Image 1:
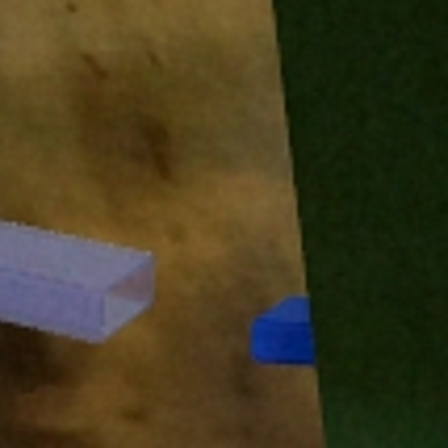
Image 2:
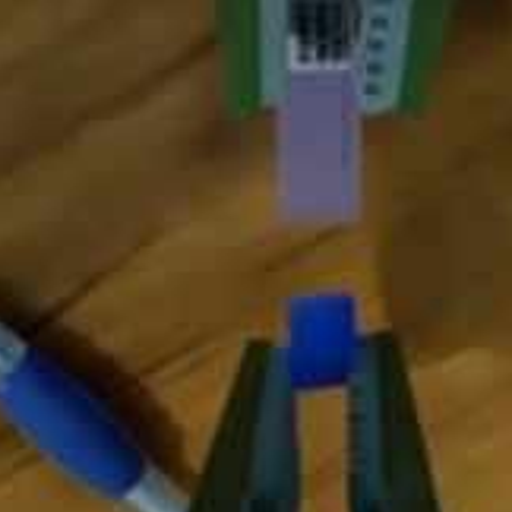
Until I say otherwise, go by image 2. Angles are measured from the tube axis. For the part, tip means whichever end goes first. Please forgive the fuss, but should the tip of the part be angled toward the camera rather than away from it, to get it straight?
Yes
